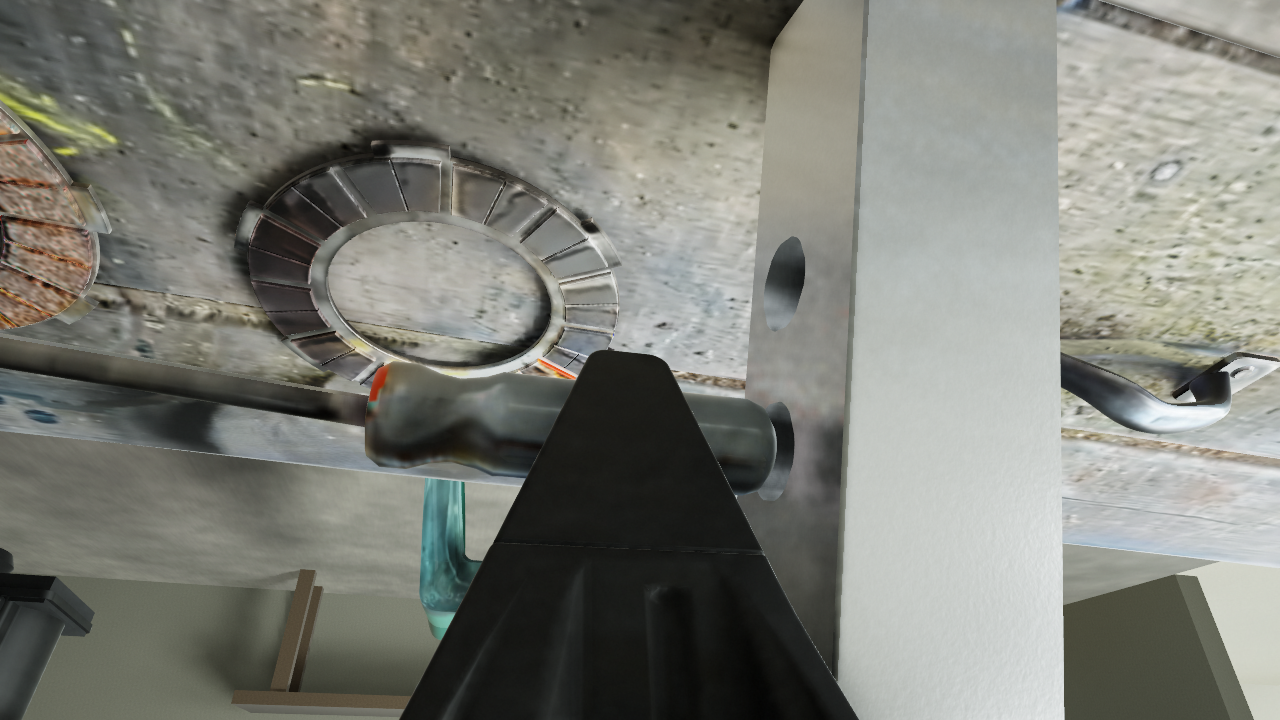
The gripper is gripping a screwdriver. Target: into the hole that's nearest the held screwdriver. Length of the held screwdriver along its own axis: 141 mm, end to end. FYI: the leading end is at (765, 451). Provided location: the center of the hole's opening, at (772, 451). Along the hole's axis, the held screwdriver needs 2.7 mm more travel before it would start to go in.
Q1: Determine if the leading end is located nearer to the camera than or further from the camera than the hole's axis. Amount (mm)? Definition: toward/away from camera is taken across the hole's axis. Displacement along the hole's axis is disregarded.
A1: Nearer, 4 mm

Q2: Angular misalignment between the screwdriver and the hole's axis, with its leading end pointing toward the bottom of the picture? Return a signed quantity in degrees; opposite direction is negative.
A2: 0

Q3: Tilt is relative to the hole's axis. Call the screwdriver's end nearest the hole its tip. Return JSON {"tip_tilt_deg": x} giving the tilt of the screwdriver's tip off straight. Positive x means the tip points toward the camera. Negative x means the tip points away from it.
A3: {"tip_tilt_deg": 2}

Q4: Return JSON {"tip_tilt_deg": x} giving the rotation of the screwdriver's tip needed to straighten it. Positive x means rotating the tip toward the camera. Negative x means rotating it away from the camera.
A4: {"tip_tilt_deg": -2}
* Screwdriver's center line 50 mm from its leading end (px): (426, 408)
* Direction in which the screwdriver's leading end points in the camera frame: [0.97, 0.14, 0.20]
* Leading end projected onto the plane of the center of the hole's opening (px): (782, 453)
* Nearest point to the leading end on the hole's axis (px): (755, 449)
